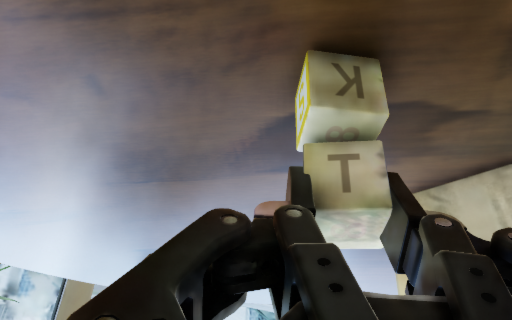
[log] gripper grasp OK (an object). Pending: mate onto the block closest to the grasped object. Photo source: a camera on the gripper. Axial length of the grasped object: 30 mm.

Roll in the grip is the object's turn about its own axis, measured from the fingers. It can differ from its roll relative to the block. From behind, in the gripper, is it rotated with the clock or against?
against
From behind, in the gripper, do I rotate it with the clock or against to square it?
with
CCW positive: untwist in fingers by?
-9°
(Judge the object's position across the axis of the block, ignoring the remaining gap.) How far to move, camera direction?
16.2 mm toward the camera.
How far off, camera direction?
16.2 mm too far from the camera.
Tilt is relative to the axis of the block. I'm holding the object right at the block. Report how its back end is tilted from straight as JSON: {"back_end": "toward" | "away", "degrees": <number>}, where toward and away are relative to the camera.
{"back_end": "toward", "degrees": 4}
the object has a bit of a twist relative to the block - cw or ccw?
ccw
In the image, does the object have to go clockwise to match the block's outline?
Yes.
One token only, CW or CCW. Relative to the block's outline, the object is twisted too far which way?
CCW
